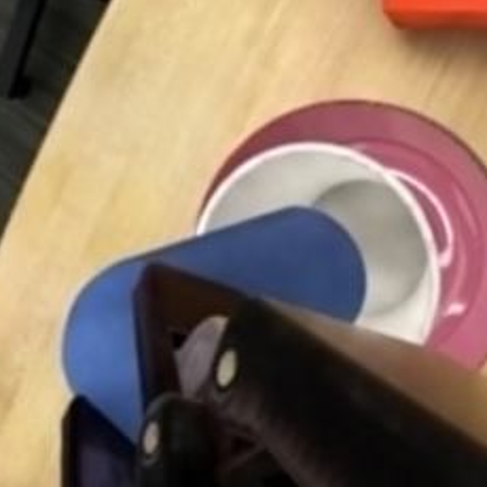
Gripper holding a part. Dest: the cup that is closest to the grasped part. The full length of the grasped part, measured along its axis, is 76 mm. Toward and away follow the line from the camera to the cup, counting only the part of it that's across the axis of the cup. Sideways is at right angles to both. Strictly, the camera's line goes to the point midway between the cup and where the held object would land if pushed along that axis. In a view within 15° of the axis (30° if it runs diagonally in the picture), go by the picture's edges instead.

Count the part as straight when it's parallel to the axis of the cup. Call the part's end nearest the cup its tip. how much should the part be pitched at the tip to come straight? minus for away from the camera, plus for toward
-8.3°
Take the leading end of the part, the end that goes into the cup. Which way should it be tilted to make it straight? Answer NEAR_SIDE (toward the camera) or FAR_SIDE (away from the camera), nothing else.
FAR_SIDE
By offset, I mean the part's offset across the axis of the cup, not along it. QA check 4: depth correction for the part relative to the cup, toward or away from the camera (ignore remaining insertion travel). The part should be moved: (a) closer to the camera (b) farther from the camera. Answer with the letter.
b
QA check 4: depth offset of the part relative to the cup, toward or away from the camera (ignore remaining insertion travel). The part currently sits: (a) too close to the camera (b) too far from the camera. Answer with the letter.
a
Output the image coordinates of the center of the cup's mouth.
(308, 281)
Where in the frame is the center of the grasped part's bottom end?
(300, 276)
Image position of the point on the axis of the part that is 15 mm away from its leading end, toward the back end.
(277, 288)
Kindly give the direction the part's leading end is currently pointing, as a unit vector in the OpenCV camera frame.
[0.45, -0.11, 0.88]
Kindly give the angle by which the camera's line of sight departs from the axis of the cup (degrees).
17.5
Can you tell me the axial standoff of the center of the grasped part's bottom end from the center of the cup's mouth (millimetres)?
11.8
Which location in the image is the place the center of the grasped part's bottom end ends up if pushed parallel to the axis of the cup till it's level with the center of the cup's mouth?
(310, 270)
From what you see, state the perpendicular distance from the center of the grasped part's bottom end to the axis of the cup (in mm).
3.3
